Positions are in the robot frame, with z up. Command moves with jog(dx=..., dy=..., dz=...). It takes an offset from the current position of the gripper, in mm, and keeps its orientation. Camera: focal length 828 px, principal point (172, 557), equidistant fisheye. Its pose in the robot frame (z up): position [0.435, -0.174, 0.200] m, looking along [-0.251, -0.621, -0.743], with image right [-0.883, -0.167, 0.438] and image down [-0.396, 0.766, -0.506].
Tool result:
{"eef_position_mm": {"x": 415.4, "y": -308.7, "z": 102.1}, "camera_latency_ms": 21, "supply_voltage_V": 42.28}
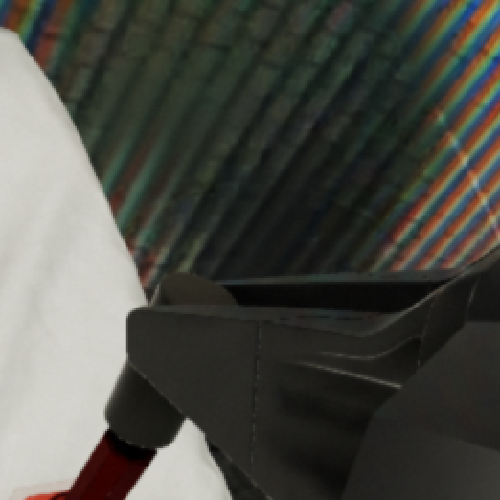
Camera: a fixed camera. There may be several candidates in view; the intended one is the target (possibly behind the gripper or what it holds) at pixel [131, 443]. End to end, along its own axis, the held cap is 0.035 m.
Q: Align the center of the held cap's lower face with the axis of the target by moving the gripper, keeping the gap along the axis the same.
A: jog(dx=-0.1, dy=3.5, dz=0.0)
